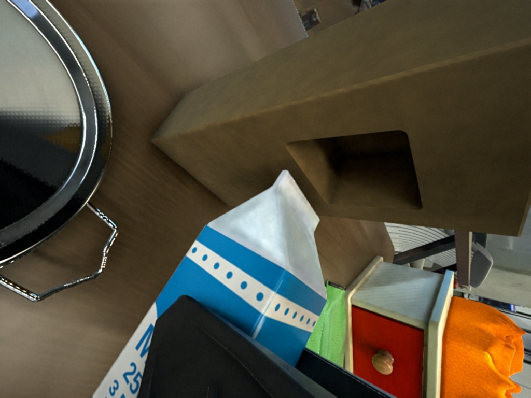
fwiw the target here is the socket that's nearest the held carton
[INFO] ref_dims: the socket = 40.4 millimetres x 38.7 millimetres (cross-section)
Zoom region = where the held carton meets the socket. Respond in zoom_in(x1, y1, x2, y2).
zoom_in(170, 78, 490, 398)
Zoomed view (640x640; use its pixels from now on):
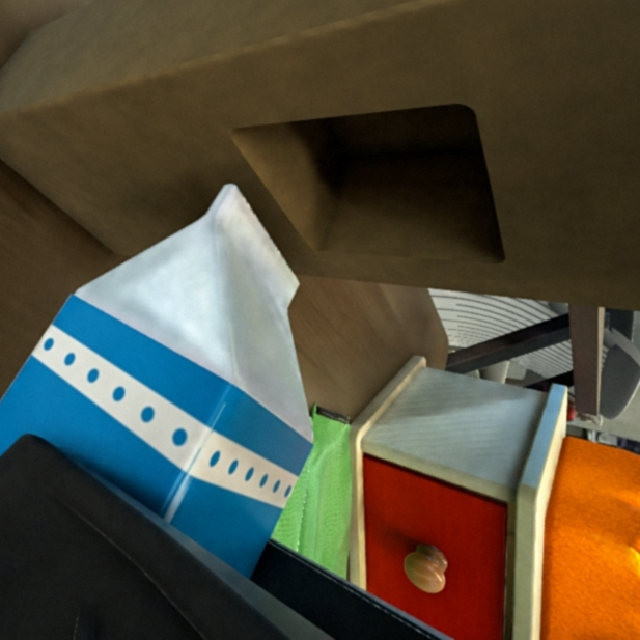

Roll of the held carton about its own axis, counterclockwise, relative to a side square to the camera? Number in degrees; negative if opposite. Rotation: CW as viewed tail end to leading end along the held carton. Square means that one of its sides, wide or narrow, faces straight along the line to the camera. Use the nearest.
33

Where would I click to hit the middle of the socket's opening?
(366, 197)

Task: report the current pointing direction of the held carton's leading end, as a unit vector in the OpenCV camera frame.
[0.50, -0.83, 0.25]

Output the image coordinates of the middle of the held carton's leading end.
(268, 237)

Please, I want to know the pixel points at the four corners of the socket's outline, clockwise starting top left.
(224, 129), (471, 97), (508, 264), (310, 250)

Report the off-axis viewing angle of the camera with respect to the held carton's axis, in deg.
70

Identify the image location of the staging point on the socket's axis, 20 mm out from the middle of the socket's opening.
(333, 296)

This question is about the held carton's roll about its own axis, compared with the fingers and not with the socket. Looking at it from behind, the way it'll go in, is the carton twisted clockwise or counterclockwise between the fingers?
clockwise

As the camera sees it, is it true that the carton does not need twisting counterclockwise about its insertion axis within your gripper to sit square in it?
No

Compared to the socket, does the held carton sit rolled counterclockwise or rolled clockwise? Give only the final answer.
clockwise

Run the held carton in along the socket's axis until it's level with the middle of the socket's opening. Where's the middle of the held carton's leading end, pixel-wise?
(280, 209)

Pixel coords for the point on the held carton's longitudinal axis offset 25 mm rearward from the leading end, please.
(208, 344)

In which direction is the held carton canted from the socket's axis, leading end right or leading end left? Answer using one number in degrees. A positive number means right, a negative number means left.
7

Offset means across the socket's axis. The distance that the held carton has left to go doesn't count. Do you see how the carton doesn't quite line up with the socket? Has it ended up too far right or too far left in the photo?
It's ended up too far left.

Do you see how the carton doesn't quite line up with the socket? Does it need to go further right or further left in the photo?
It needs to go further right.

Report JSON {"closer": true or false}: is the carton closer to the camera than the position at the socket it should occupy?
{"closer": false}

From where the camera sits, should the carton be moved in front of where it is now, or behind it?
in front

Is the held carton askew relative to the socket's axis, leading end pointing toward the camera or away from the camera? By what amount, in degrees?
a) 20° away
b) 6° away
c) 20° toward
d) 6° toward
d
